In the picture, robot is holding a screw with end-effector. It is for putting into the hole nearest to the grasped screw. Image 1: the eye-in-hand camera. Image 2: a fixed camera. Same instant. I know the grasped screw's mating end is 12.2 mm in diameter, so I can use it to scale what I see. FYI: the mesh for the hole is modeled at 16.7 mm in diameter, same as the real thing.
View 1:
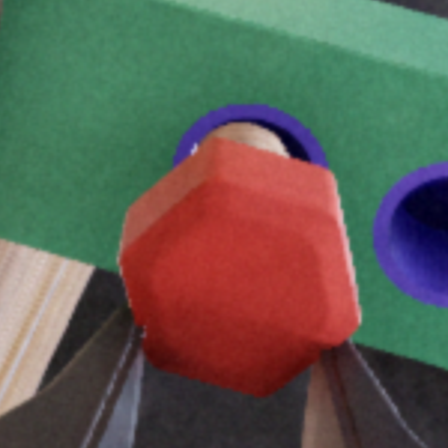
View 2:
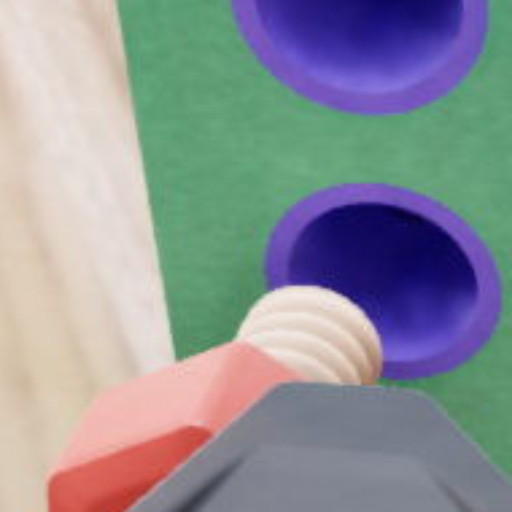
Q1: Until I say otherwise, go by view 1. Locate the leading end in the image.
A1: (240, 165)
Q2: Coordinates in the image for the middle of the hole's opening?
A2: (250, 178)
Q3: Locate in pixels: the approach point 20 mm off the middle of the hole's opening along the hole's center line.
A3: (228, 241)
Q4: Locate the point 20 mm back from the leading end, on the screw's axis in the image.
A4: (240, 235)
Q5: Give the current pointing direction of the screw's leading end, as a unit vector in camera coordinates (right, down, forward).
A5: [0.06, -0.42, 0.90]
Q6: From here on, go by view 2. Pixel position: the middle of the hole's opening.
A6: (382, 284)
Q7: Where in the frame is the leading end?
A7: (314, 343)
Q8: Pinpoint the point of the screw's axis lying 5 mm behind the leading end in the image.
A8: (299, 373)
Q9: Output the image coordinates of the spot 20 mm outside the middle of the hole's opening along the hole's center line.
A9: (328, 432)
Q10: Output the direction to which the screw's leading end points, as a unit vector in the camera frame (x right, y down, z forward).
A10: [0.22, -0.55, 0.81]
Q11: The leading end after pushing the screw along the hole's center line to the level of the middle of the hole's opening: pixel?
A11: (333, 293)
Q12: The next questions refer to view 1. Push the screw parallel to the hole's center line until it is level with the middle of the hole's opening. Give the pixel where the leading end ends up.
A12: (248, 145)
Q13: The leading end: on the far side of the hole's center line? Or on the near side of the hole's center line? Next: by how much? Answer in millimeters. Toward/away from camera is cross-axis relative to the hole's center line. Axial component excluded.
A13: 4.3 mm to the near side
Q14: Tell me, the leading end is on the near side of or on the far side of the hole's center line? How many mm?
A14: 4.3 mm to the near side
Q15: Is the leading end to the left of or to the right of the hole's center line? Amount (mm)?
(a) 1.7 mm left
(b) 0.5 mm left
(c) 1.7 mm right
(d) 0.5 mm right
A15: a
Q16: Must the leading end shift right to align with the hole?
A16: yes
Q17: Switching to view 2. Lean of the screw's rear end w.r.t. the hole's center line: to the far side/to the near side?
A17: near side
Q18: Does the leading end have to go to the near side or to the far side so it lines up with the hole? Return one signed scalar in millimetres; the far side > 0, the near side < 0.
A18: -2.9
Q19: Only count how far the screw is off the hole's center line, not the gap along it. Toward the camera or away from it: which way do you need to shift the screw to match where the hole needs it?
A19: Toward
